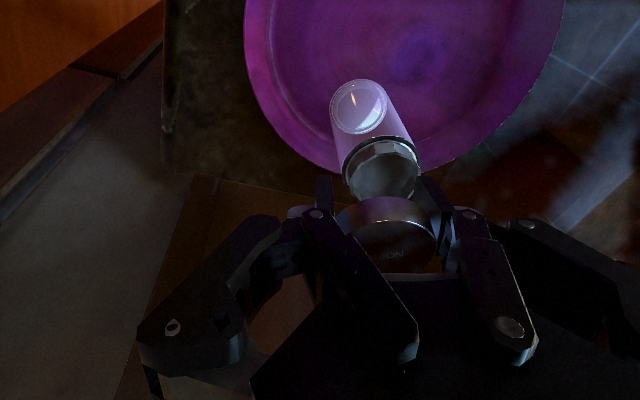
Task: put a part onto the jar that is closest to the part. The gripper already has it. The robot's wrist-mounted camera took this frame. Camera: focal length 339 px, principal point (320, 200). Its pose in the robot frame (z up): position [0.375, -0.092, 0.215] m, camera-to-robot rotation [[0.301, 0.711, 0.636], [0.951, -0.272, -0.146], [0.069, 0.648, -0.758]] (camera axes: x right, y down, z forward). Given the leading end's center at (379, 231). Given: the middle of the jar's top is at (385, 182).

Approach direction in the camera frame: [-0.07, -0.65, 0.76]
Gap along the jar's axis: 3.60 cm
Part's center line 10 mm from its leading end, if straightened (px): (383, 248)
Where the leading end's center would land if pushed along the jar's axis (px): (364, 181)

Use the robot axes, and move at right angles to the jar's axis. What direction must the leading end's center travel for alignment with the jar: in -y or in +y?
+y

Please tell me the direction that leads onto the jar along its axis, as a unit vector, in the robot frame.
[0.00, 0.00, -1.00]

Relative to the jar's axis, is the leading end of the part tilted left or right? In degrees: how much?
4.3 degrees right

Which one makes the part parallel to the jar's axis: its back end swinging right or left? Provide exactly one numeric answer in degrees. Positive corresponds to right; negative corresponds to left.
4.3

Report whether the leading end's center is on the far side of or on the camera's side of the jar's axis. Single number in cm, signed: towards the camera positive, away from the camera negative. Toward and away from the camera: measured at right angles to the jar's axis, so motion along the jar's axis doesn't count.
0.50

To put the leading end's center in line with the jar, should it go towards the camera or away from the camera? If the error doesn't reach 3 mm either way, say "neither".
Away

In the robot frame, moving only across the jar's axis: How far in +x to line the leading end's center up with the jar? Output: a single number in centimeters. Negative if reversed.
0.47

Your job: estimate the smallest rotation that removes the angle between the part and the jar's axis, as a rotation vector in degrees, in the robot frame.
[-4, -4, 0]

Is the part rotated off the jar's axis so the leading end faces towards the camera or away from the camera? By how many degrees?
3.6 degrees towards

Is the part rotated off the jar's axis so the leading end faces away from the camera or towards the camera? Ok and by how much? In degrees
3.6 degrees towards

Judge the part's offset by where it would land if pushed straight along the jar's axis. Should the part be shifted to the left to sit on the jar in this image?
No

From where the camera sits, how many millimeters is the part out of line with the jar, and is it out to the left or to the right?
9.8 mm, to the left
